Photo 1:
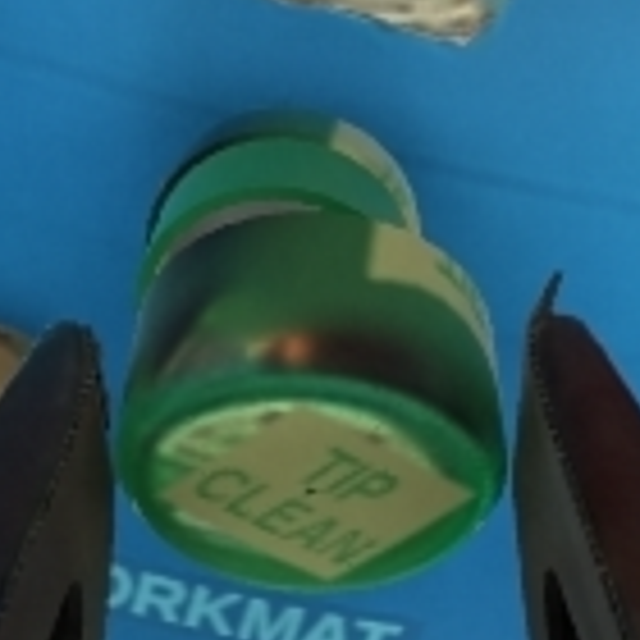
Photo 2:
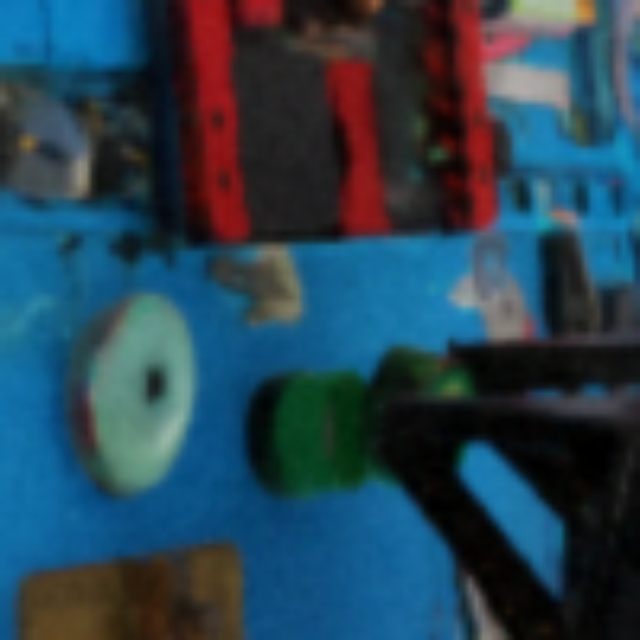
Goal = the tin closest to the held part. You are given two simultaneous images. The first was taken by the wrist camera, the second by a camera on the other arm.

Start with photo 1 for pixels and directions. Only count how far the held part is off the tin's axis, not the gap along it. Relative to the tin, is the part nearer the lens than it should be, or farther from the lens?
Nearer
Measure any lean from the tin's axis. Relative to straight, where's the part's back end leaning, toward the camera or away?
It's leaning away from the camera.
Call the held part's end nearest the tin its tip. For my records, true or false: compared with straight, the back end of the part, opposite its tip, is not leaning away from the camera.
False
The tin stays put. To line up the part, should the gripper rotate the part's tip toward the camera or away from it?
Rotate the tip 16° away from the camera.
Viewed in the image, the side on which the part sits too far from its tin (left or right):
Right
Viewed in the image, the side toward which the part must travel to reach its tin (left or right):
Left
